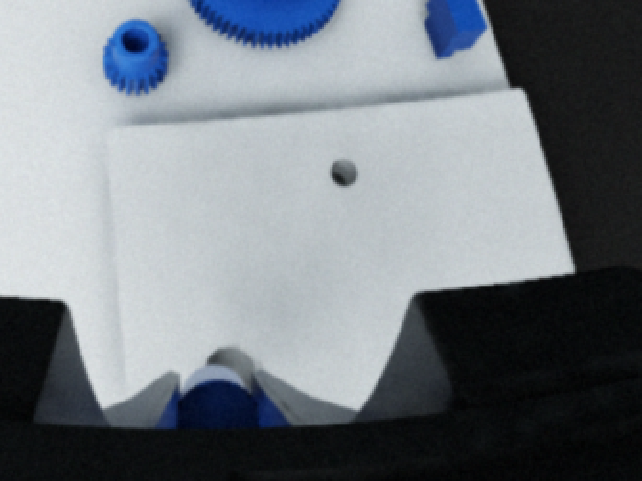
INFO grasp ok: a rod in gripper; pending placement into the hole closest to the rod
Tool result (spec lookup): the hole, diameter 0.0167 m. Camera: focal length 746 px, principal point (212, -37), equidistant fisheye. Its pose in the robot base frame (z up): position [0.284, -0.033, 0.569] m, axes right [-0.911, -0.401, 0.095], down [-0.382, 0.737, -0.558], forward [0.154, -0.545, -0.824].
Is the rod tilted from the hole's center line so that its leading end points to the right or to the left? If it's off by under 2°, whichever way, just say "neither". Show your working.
Leading end at (213, 395)
30 mm back along its center line: (215, 408)
If it were straight, that would be at (227, 392)
The difference has a component of 11.3 px to the left
At about 4.67 px/mm, that's 11.3 / 4.67 = 2.4 mm
Its tail end leans asin(2.4 / 30) = 5° that way, so its leading end points to the right
Final answer: right
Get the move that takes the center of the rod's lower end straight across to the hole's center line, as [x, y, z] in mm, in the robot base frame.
[-4.8, -10.5, 0.0]
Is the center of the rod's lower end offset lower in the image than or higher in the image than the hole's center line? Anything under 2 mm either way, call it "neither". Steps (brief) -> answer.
Leading end at (213, 395), hole at (234, 371)
Gap along the axis ≈ 27.3 mm
Pushed straight in, it lands at (204, 396)
Its miss has a component of 25.4 px toward the bottom of the picture
Scale that way ≈ 3.3 px/mm
Offset = 25.4 / 3.3 = 7.7 mm
Final answer: lower
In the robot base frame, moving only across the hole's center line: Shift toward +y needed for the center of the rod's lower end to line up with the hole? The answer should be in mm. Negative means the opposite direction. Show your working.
Move to the right ≈ 8.6 mm, along [-0.92, -0.40, 0.00]
Move toward the bottom of the picture ≈ -7.7 mm, along [-0.40, 0.92, 0.00]
y: 8.6 × -0.4 + -7.7 × 0.92 = -10.5 mm
Final answer: -10.5
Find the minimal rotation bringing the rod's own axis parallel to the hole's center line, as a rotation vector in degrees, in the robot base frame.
[8, -2, 0]
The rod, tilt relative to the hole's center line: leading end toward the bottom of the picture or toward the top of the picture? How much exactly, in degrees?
up, 7°
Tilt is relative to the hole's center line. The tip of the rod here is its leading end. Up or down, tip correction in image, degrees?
Down 7°
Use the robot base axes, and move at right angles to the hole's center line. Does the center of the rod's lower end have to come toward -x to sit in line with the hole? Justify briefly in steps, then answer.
Move to the right ≈ 8.6 mm, along [-0.92, -0.40, 0.00]
Move toward the bottom of the picture ≈ -7.7 mm, along [-0.40, 0.92, 0.00]
x: 8.6 × -0.92 + -7.7 × -0.4 = -4.8 mm
Final answer: yes
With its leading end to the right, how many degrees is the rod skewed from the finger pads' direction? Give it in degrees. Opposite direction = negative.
0
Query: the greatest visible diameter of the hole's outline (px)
58 px
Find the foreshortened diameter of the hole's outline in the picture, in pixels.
55 px
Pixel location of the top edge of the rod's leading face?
(213, 364)
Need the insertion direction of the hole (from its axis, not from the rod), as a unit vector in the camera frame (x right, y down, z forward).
[-0.09, 0.56, 0.82]
